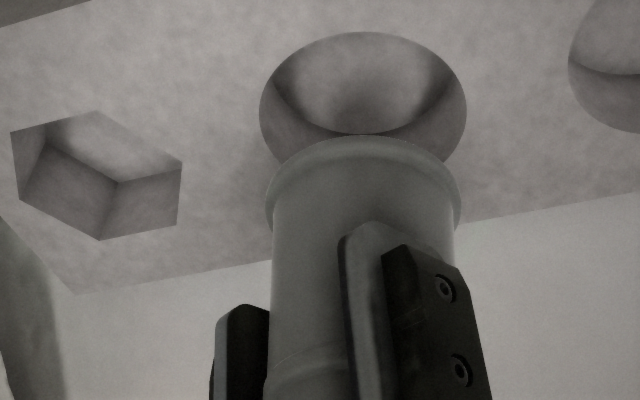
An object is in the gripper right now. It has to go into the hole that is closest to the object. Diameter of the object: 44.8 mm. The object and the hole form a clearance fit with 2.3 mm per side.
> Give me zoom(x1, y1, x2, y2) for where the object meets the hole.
zoom(150, 0, 540, 390)
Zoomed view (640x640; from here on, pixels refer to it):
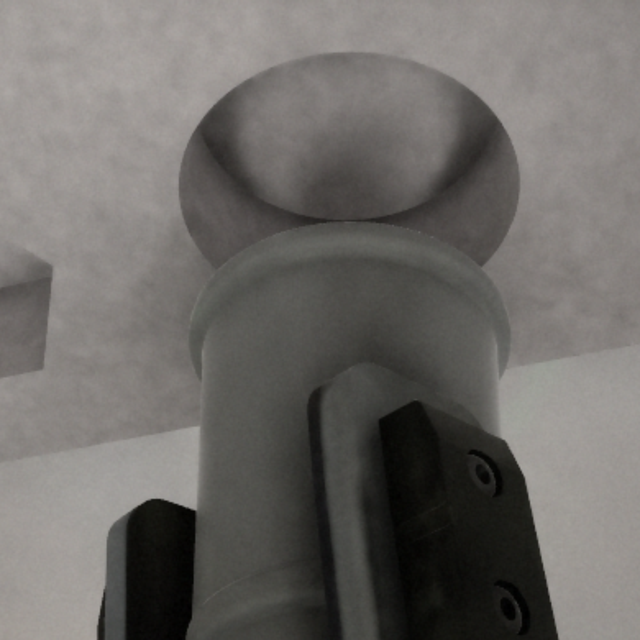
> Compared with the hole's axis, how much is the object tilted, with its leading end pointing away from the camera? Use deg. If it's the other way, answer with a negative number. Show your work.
Leading end at (348, 334)
10 mm back along its center line: (348, 388)
If it were straight, that would be at (349, 388)
The difference has a component of 0.5 px away from the camera
At about 4.88 px/mm, that's 0.5 / 4.88 = 0.1 mm
Its back end leans asin(0.1 / 10) = 1° that way, so its leading end points towards the camera
Final answer: -1
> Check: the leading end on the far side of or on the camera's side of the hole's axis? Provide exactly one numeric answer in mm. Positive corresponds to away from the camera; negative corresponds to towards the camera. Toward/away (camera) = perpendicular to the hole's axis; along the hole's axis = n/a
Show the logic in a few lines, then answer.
Leading end at (348, 334), hole at (347, 198)
Gap along the axis ≈ 18.0 mm
Pushed straight in, it lands at (348, 249)
Its miss has a component of 50.7 px away from the camera
Scale that way ≈ 5.11 px/mm
Offset = 50.7 / 5.11 = 9.9 mm
Final answer: 9.9
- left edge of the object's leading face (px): (191, 335)
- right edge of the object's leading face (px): (509, 334)
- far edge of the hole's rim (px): (349, 317)
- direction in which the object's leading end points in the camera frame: [0.04, -0.72, 0.69]
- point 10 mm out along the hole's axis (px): (348, 244)
